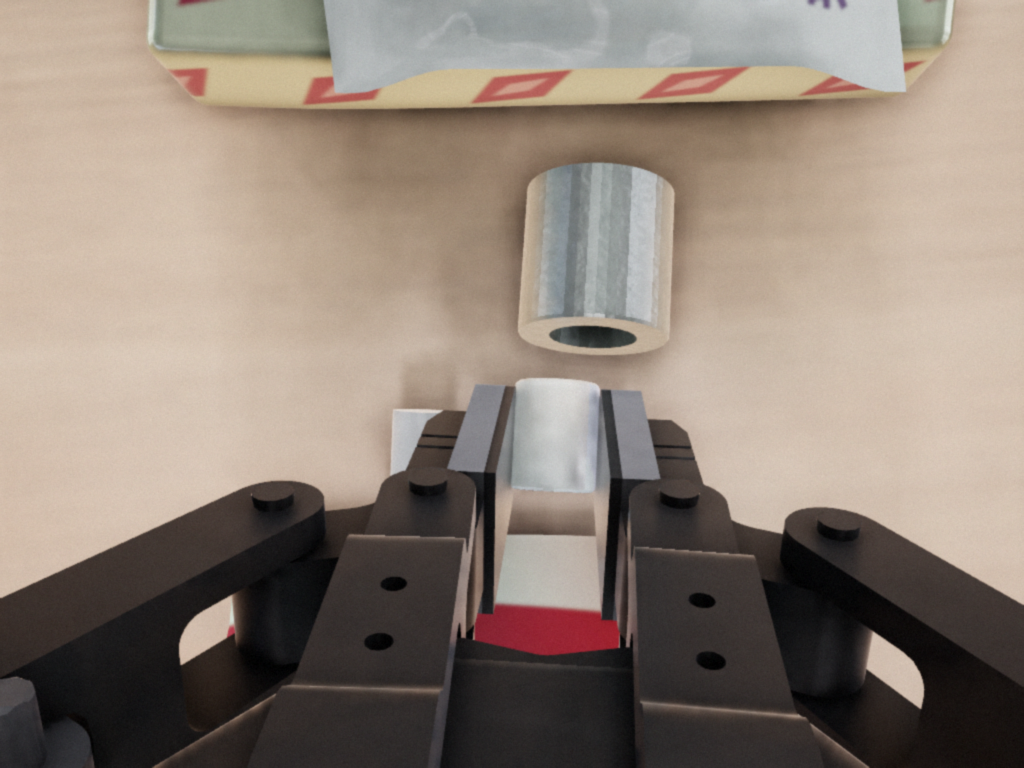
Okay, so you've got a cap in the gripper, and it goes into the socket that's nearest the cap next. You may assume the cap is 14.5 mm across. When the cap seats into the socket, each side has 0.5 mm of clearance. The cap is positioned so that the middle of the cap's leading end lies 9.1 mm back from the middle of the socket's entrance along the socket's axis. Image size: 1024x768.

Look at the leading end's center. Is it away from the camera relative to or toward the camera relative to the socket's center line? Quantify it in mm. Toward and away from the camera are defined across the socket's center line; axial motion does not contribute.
toward, 3.0 mm

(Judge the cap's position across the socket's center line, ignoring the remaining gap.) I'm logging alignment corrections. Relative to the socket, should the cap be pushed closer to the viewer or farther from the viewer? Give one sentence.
It should be pushed farther from the viewer.

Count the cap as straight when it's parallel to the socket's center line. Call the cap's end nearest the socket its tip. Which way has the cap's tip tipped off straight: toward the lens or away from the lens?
Toward the lens, by 6°.

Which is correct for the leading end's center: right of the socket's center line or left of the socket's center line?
left

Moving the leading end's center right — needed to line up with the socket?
yes

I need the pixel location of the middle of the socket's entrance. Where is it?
(592, 337)

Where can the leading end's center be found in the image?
(557, 382)

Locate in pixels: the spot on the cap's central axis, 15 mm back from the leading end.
(553, 469)

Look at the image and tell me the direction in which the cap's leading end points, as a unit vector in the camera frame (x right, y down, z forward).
[0.05, -0.99, 0.09]

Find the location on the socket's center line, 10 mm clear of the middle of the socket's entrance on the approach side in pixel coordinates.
(589, 392)

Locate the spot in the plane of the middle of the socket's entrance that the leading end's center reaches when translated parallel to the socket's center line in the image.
(560, 331)

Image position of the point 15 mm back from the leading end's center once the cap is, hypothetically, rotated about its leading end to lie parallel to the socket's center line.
(552, 468)
